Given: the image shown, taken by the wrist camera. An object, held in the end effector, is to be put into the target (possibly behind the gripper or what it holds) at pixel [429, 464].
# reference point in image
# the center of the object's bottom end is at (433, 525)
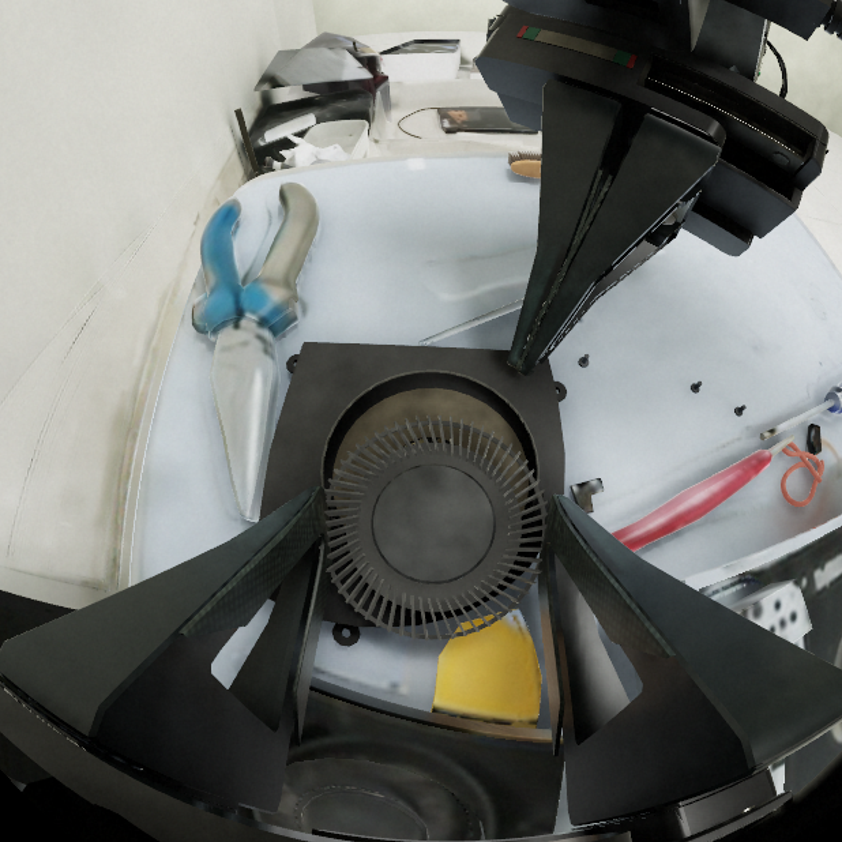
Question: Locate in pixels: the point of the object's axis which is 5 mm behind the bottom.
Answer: (433, 522)
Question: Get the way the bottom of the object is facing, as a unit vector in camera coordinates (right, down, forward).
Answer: [-0.01, 0.50, 0.87]
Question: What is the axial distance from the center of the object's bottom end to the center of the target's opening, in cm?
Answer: 0.27
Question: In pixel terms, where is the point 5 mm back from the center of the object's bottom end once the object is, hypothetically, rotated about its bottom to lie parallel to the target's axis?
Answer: (433, 522)
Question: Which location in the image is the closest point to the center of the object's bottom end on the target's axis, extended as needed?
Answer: (429, 461)
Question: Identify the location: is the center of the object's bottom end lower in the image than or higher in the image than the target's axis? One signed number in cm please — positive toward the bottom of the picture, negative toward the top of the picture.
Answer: 1.76
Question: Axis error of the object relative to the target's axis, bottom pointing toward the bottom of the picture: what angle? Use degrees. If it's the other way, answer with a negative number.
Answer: 0
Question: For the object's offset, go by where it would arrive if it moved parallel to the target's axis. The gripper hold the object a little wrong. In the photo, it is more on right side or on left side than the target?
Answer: Right side
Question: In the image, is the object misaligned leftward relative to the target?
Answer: No
